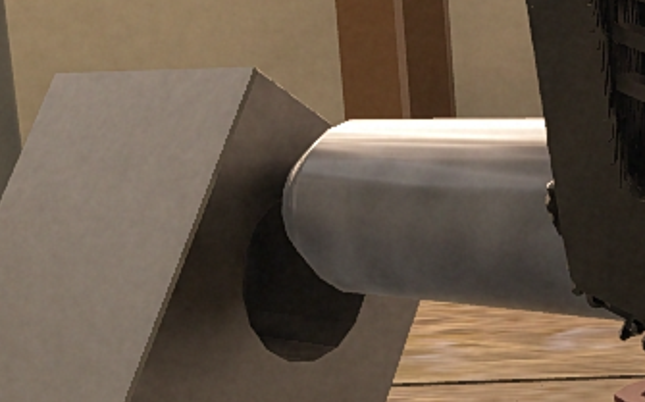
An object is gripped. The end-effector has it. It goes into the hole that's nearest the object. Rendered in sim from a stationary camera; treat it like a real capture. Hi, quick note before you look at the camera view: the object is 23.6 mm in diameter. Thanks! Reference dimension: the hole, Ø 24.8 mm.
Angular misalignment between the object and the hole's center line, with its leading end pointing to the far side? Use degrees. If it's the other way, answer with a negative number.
0
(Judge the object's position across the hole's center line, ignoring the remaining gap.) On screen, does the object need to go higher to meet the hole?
No
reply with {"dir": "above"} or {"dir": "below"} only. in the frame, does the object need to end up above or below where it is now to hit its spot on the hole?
{"dir": "below"}
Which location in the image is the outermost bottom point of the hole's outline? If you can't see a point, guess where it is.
(300, 363)
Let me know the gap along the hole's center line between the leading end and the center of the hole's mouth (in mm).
3 mm
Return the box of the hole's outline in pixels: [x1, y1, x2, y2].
[242, 189, 367, 362]
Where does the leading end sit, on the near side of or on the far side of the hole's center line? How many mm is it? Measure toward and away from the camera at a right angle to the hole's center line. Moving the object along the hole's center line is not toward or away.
Near side, 2 mm
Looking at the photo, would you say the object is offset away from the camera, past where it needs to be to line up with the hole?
No
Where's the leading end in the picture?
(318, 204)
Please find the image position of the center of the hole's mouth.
(307, 276)
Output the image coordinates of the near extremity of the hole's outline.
(241, 272)
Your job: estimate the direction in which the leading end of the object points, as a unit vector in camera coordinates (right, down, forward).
[-0.75, -0.05, 0.66]
